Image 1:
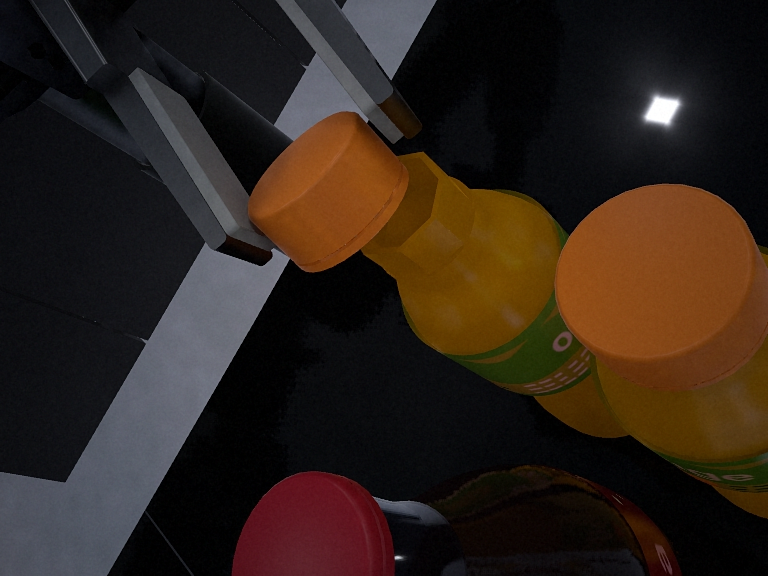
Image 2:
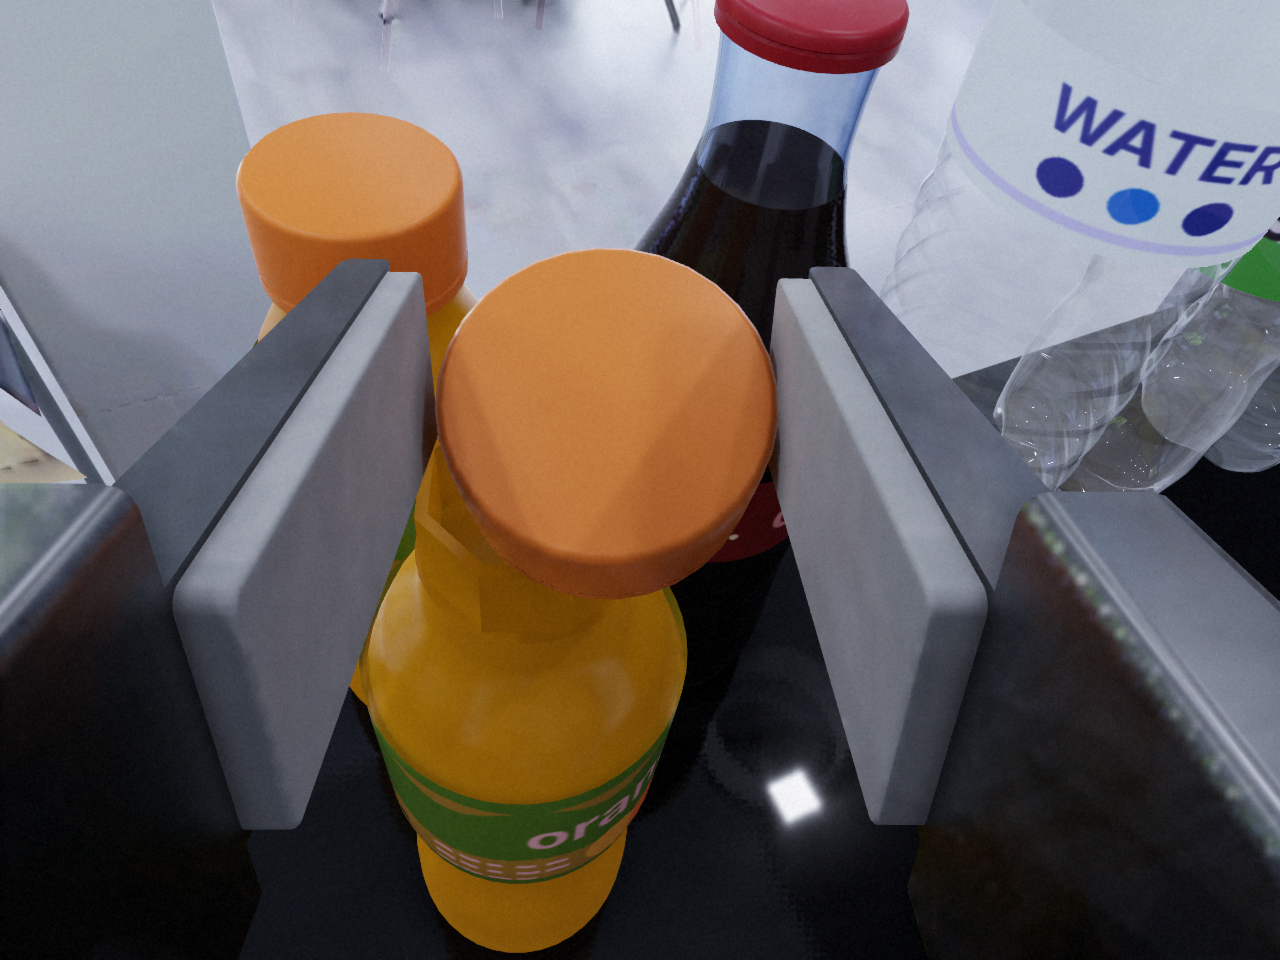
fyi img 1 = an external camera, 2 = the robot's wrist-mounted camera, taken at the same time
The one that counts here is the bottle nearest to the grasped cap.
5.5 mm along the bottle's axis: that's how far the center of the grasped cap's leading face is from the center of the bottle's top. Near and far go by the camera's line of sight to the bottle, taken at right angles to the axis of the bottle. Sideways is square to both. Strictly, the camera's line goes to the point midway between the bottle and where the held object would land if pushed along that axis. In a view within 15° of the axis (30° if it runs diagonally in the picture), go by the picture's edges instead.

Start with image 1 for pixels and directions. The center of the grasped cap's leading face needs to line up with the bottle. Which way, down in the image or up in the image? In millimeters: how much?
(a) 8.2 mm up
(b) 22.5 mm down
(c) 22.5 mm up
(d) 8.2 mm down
a

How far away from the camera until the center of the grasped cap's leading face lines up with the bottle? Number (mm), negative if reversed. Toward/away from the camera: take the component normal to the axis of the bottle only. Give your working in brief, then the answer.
Image 1: leading end at (352, 217), bottle at (393, 203)
Image 2: leading end at (607, 455), bottle at (530, 482)
Let g be the gap along the axis, d the offset away from image 1's camera, and s the offset downward in image 1
s ≈ 8.2 mm
In image 1 it looks 5.1 mm out along the axis: 0.73 g + 0.69 d - 0.03 s = 5.1
In image 2 it looks 3.2 mm out along the axis: 0.6 g - 0.78 d + 0.16 s = 3.2
Solving: g = 5.6 mm, d = 1.9 mm
Answer: -1.9

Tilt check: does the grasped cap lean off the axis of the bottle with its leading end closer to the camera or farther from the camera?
closer
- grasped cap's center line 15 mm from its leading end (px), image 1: (307, 170)
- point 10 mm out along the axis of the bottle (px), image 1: (367, 181)
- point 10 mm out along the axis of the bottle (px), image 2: (531, 425)
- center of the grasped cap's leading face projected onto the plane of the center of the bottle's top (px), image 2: (603, 485)
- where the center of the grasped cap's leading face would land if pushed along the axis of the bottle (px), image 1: (367, 228)
